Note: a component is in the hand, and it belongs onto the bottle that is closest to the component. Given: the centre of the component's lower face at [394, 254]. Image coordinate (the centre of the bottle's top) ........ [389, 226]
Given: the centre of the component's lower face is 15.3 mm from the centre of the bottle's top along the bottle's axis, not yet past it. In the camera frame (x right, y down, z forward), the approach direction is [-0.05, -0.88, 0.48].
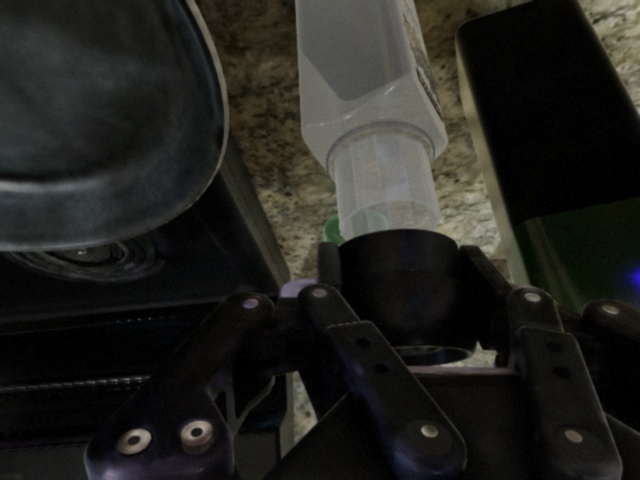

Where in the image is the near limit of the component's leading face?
[390, 229]
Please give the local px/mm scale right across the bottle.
2.5
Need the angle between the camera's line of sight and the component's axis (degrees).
68 deg
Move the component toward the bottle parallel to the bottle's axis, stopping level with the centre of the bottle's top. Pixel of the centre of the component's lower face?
[389, 220]
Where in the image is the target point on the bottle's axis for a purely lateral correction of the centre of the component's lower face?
[394, 260]
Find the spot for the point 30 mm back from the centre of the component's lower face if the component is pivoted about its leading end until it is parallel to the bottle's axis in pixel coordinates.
[405, 330]
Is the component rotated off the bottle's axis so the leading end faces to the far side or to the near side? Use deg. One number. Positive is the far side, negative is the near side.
-4
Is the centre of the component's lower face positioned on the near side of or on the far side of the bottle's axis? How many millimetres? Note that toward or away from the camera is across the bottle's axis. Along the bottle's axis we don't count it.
near side, 5 mm
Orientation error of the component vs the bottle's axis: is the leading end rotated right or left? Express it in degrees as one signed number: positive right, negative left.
3
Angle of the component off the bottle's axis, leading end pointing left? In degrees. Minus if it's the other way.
-3
